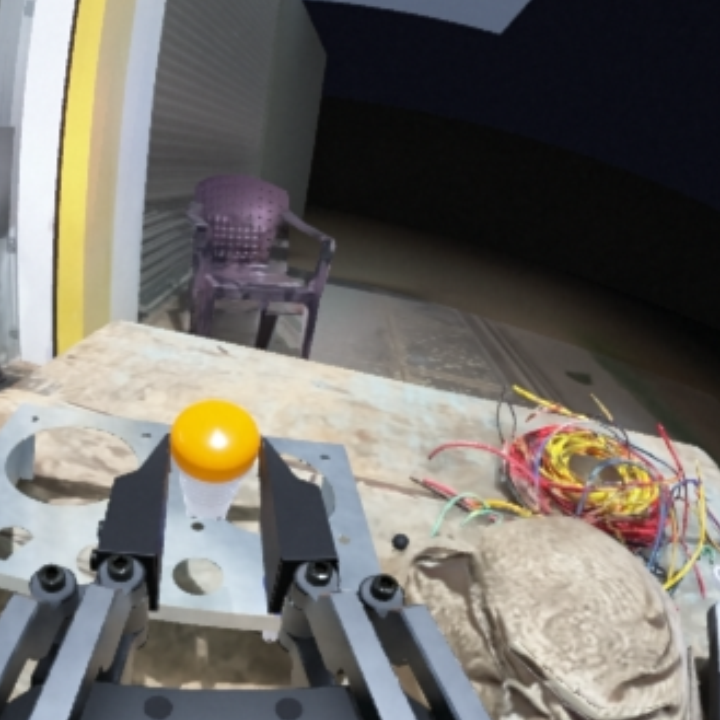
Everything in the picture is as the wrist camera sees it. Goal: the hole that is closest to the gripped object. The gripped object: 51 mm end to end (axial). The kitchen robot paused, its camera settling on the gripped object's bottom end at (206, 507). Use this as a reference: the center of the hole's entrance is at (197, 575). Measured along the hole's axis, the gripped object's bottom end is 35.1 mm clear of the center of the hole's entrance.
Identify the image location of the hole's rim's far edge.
(200, 557)

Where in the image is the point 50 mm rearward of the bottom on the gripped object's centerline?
(216, 427)

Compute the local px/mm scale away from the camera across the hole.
1.8

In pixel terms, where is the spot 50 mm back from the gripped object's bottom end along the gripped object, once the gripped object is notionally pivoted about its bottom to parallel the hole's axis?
(222, 391)

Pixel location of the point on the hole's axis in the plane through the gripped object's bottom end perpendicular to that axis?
(206, 514)

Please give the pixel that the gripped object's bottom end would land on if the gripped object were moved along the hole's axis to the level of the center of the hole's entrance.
(198, 568)

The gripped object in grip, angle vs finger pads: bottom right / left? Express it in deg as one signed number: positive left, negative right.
0

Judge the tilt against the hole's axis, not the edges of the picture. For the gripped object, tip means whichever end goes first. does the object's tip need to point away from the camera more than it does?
no

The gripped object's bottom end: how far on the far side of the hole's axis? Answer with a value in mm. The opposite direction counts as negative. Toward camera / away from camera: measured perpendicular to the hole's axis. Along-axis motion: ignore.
+4

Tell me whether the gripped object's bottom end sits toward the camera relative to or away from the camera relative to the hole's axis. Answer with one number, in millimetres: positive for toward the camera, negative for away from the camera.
-4
